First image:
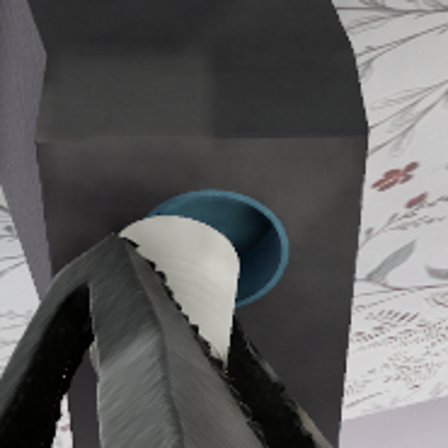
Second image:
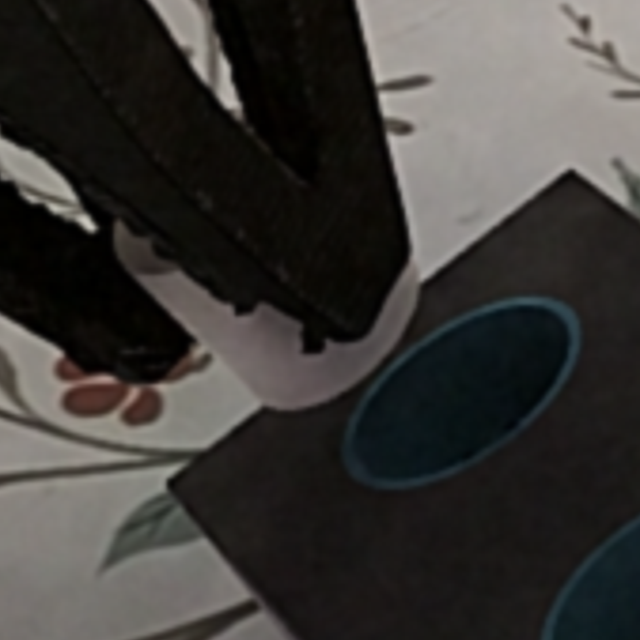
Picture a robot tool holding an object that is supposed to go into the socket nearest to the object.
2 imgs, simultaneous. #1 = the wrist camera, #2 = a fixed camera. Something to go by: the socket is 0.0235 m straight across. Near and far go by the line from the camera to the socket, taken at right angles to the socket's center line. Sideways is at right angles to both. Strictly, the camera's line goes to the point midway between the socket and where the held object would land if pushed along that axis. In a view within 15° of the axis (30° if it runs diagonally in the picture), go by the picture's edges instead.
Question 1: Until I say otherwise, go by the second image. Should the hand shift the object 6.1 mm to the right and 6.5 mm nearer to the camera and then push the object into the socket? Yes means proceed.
No. Swing the object's rear end 6° to the right and 8° further from the camera, pivoting on its leading end. Then make that move, and push it straight in.
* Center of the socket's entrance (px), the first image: [210, 253]
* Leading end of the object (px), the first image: [175, 260]
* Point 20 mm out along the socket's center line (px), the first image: [211, 337]
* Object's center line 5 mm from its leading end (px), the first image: [171, 284]
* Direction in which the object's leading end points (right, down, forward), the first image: [0.14, -0.76, 0.63]
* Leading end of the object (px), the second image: [332, 325]
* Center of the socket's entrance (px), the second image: [460, 391]
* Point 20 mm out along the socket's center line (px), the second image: [347, 233]
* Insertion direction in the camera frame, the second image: [0.47, 0.69, 0.55]
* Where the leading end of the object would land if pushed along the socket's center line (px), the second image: [388, 402]
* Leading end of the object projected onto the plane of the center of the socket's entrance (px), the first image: [175, 220]

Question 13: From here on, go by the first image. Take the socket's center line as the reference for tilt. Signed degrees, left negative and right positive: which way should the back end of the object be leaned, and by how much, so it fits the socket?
+7°

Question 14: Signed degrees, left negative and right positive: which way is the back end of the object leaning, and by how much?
-7°
